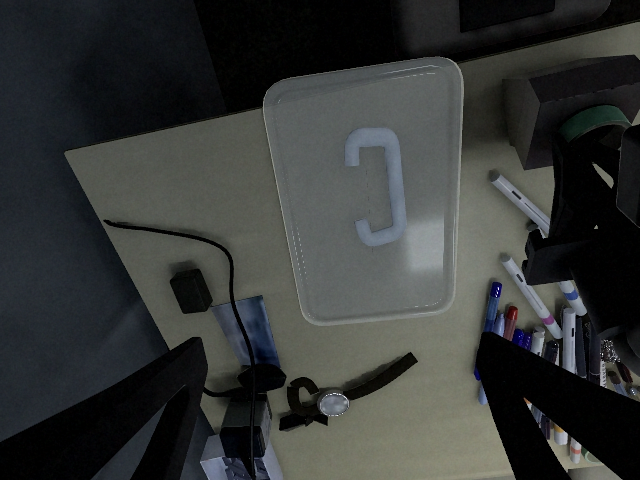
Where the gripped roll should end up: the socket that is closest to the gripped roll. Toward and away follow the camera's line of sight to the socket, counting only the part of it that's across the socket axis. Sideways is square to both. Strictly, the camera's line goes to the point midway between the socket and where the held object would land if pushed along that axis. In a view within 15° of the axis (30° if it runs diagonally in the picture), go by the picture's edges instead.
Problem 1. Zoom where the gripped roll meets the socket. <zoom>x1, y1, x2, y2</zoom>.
<zoom>510, 50, 640, 180</zoom>
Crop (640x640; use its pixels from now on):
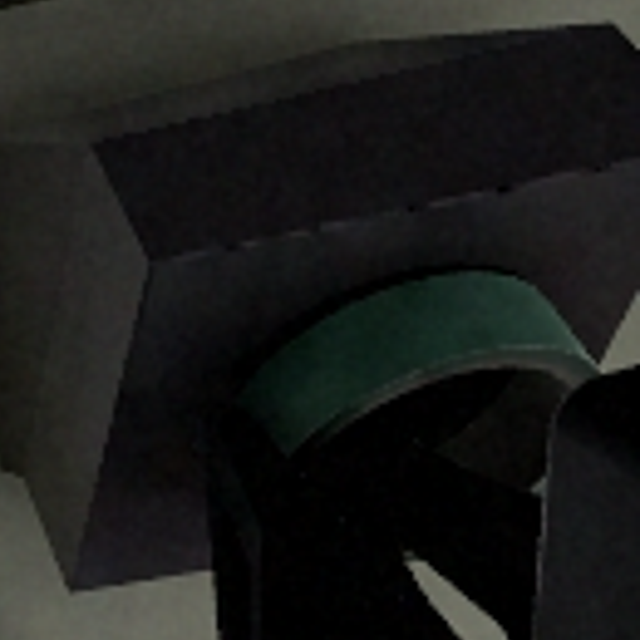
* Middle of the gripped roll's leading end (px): [379, 394]
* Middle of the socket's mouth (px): [364, 393]
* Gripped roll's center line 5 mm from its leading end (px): [392, 415]
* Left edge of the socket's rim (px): [203, 477]
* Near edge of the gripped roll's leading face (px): [331, 312]
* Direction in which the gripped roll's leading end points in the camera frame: [0.02, -0.83, 0.55]
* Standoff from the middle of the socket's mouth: 3.2 mm
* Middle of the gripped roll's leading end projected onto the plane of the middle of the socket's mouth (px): [371, 380]
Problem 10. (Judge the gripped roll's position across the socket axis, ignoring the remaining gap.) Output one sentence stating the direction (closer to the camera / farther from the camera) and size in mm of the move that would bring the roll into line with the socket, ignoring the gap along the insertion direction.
Move it 2.1 mm farther from the camera.
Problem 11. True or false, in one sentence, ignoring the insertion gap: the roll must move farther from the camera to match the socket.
True, it must move farther from the camera.
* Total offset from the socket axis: 2.6 mm
